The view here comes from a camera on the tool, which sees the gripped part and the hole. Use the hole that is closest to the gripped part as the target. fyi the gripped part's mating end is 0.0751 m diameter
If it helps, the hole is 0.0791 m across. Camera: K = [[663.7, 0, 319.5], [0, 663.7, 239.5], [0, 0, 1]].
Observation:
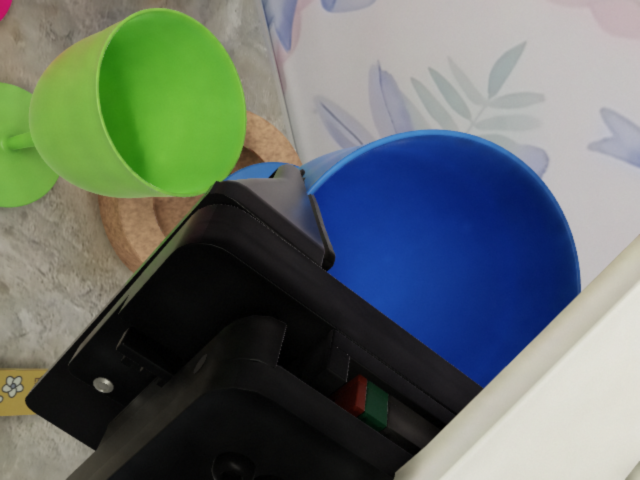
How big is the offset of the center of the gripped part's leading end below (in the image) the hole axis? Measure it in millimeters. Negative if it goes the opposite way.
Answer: 11
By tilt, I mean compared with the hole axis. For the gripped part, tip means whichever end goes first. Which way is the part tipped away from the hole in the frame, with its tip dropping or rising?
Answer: dropping
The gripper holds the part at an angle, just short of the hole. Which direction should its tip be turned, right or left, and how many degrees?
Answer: Right, 3 degrees
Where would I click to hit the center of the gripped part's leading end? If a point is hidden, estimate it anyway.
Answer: (273, 241)
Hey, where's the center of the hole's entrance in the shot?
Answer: (216, 200)
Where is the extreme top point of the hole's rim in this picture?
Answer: (215, 137)
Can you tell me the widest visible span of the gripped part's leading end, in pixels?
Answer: 159 px
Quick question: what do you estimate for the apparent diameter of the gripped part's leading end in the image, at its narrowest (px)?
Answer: 153 px
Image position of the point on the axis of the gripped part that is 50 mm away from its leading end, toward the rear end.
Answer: (302, 252)
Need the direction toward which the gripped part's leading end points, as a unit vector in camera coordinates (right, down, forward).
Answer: [-0.30, -0.08, 0.95]
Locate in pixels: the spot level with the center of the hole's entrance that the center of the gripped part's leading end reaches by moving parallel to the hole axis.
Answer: (241, 217)
